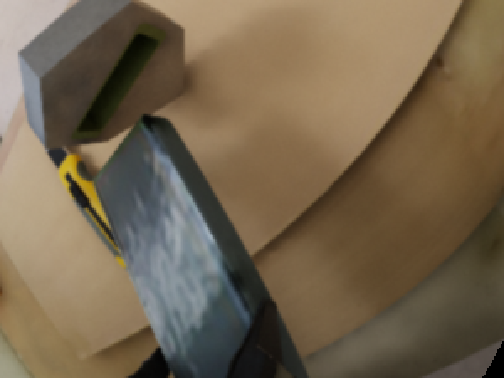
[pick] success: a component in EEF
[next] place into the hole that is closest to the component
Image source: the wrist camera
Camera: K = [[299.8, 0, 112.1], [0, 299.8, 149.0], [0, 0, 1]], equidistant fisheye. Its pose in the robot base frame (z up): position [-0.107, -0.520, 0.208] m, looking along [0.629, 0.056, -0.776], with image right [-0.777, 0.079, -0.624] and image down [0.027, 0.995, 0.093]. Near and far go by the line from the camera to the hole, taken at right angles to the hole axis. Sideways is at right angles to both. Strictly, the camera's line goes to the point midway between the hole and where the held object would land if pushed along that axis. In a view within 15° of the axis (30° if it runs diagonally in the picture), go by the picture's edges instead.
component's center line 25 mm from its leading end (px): [144, 186]
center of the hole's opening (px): [117, 86]
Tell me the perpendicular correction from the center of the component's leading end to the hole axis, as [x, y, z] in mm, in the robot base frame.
[-21.7, -20.8, 17.7]
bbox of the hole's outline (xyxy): [75, 32, 160, 132]
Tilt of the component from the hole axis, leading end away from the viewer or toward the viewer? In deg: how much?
12° away
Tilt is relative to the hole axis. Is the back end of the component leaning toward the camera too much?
Yes
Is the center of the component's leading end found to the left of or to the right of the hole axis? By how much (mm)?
18.9 mm left
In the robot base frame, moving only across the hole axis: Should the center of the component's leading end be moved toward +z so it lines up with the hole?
yes
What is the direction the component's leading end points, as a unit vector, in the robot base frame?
[0.59, -0.76, -0.27]
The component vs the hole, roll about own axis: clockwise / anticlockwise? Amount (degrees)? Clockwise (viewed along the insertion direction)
5° anticlockwise
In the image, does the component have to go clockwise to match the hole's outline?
Yes.
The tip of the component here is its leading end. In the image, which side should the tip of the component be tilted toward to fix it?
Left
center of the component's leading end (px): [126, 149]
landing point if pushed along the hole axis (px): [109, 130]
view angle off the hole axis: 58°
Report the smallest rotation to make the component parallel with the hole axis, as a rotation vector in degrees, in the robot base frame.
[-11, -11, 6]
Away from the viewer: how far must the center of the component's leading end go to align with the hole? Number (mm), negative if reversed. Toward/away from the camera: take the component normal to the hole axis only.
-29.3
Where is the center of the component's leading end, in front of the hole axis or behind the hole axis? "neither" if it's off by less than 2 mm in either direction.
behind
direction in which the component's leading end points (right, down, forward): [-0.35, -0.76, 0.54]
